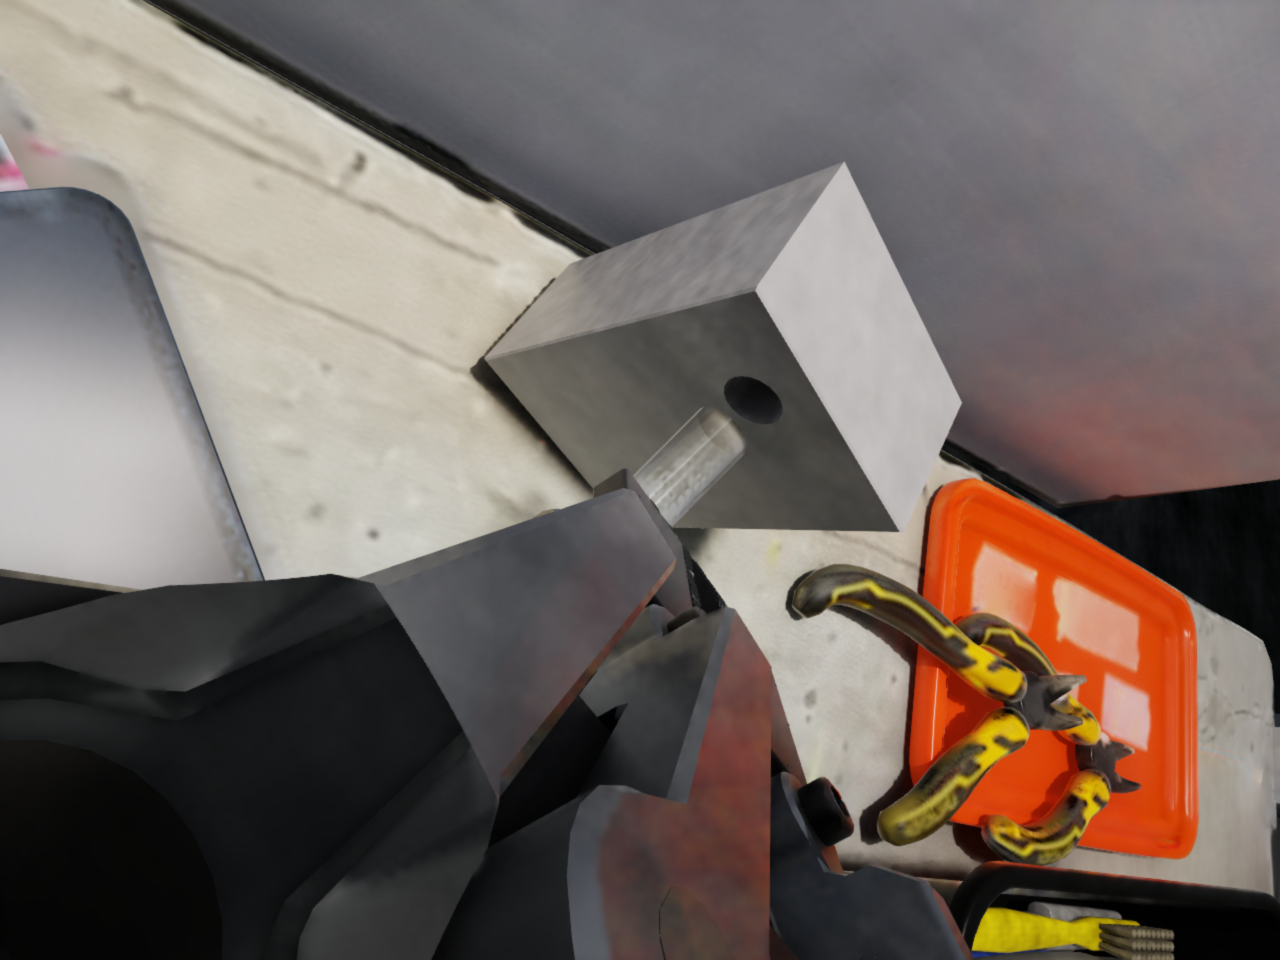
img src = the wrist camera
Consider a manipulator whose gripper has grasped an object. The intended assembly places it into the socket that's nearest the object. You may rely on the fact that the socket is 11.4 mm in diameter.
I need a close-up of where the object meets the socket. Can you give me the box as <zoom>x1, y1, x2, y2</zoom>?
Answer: <zoom>660, 360, 870, 570</zoom>
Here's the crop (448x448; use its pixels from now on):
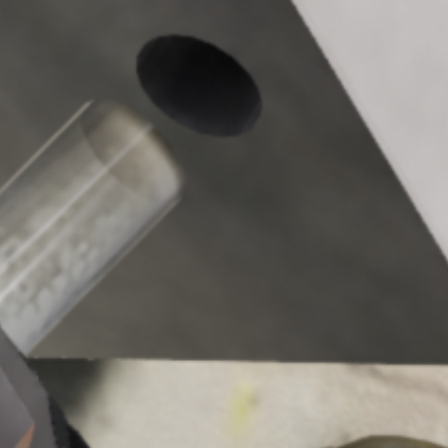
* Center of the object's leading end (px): (132, 151)
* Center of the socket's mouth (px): (198, 86)
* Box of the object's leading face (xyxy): [81, 99, 185, 203]
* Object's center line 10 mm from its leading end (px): (53, 231)
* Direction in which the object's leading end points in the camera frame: [0.66, -0.65, 0.38]
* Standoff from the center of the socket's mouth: 9.4 mm
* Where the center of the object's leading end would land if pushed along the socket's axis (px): (183, 73)
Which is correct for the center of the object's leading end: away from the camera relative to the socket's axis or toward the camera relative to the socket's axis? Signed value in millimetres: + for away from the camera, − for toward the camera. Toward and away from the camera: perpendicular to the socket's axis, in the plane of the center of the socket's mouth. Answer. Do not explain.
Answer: -0.5
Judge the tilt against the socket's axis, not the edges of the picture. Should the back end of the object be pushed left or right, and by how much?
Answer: Right, 10.8°
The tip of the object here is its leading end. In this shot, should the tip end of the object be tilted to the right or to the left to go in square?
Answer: It should be tilted to the left.
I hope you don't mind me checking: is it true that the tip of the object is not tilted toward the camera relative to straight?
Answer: No
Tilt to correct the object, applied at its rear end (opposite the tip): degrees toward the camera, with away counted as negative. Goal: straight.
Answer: 5.5°
